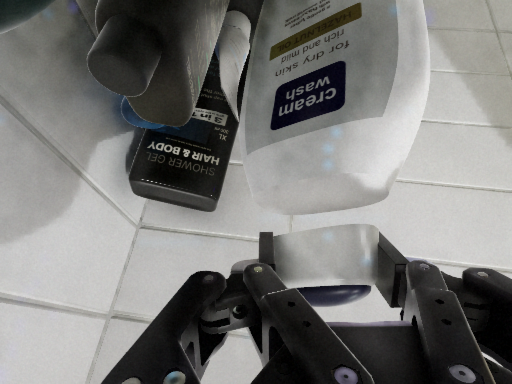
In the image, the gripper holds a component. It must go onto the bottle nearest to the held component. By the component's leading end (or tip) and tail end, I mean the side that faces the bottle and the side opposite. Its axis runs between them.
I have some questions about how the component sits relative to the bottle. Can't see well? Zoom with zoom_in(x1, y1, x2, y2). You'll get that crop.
zoom_in(120, 60, 410, 350)
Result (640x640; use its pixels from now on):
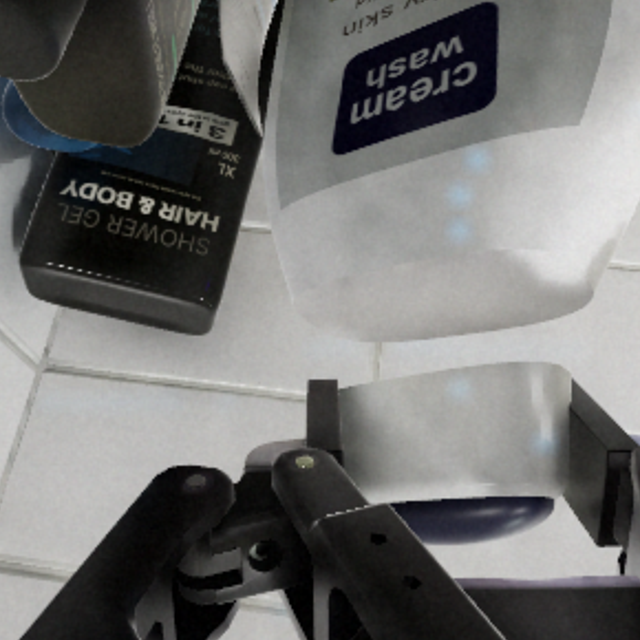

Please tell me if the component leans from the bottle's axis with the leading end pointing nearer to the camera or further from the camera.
Nearer

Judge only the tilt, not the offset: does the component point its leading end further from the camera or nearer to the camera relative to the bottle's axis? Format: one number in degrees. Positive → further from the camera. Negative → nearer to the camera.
-7

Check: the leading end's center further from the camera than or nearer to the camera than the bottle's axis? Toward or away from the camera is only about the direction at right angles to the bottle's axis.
Further

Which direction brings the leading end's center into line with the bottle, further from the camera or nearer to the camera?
Nearer

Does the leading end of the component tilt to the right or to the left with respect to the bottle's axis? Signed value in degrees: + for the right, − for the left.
-7

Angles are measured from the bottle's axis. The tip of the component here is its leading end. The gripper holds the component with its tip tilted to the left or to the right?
The tip is tilted to the left.

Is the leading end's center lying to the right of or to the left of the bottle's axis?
Right

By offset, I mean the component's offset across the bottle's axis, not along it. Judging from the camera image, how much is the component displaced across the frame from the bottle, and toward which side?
2 mm toward the right
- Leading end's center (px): (438, 389)
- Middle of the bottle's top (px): (431, 303)
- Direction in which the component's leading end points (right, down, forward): [-0.01, -0.93, 0.37]
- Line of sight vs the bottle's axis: 63°
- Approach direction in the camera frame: [0.14, -0.88, 0.45]
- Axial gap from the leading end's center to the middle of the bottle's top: 7 mm
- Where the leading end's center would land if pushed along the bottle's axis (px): (439, 362)
